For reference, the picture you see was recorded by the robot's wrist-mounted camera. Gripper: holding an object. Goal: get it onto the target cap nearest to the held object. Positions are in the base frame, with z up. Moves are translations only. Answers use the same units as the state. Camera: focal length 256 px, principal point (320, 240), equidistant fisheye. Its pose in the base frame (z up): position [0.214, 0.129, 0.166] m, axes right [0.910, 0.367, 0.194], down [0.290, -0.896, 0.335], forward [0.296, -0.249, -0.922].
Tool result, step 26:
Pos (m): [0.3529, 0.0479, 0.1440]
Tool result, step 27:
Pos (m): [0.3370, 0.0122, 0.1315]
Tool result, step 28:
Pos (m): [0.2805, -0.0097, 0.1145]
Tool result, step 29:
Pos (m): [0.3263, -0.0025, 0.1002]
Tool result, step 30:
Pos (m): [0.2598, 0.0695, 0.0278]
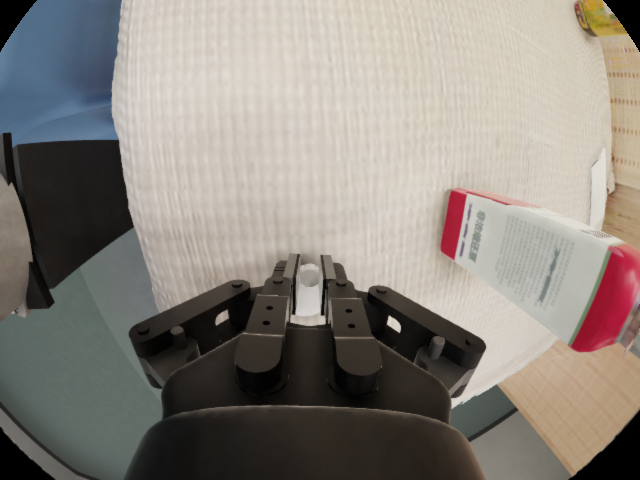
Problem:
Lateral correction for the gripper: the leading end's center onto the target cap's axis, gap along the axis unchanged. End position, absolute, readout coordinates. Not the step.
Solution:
[0.2663, 0.0501, 0.0278]
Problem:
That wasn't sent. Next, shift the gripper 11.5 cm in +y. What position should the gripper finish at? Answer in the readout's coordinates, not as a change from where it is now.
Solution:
[0.2598, 0.1845, 0.0278]
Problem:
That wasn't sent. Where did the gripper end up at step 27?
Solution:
[0.3370, 0.0122, 0.1315]
